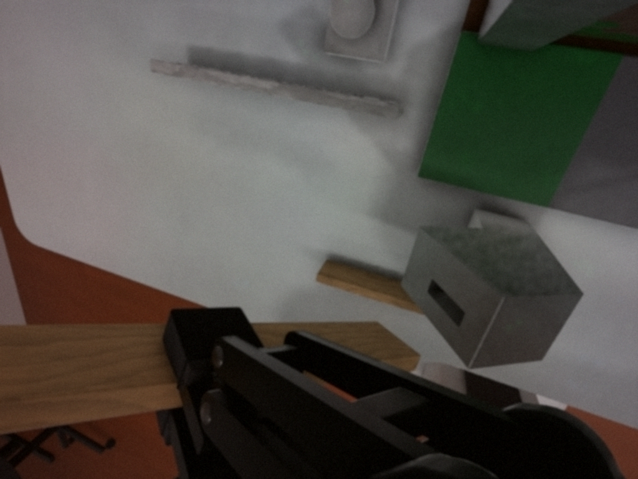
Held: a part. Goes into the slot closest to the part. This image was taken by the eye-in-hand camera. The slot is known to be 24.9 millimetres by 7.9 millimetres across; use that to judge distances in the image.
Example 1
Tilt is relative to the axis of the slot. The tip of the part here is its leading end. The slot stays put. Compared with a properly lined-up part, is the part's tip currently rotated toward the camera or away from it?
The tip is rotated 20° away from the camera.
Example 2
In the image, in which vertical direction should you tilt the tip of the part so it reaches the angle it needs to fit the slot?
Up
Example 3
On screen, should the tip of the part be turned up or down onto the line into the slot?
up
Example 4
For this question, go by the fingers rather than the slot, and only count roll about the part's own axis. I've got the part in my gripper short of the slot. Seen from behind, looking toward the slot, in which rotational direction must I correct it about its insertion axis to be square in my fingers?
Clockwise
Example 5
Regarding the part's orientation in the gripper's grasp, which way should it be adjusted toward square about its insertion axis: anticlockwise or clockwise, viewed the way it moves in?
Clockwise
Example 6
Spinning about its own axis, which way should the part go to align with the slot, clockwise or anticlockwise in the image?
It should go clockwise.
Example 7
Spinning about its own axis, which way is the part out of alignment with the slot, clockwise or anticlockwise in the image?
It's out anticlockwise.
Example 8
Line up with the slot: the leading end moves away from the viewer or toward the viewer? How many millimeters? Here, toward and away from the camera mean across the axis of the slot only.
5.4 mm away
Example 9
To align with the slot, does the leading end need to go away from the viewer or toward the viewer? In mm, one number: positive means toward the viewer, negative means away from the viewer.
-5.4
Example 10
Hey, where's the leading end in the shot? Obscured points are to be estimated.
(395,344)
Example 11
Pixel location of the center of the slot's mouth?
(444,301)
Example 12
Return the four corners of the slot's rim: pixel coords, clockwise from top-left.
(431,278), (465,313), (458,328), (426,291)
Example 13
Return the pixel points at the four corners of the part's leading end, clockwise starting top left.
(377,320), (422,355), (415,372), (371,335)
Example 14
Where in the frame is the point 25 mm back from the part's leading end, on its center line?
(347,348)
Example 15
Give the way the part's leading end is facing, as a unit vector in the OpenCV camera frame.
[0.79, 0.14, 0.59]
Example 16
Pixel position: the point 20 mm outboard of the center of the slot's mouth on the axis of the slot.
(405,303)
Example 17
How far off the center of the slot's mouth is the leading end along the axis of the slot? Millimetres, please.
30.1 mm
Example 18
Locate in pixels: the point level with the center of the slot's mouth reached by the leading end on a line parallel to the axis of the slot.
(459,339)
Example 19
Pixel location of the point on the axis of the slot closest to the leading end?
(383,304)
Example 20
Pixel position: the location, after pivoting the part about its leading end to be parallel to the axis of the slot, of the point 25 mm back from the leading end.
(334,349)
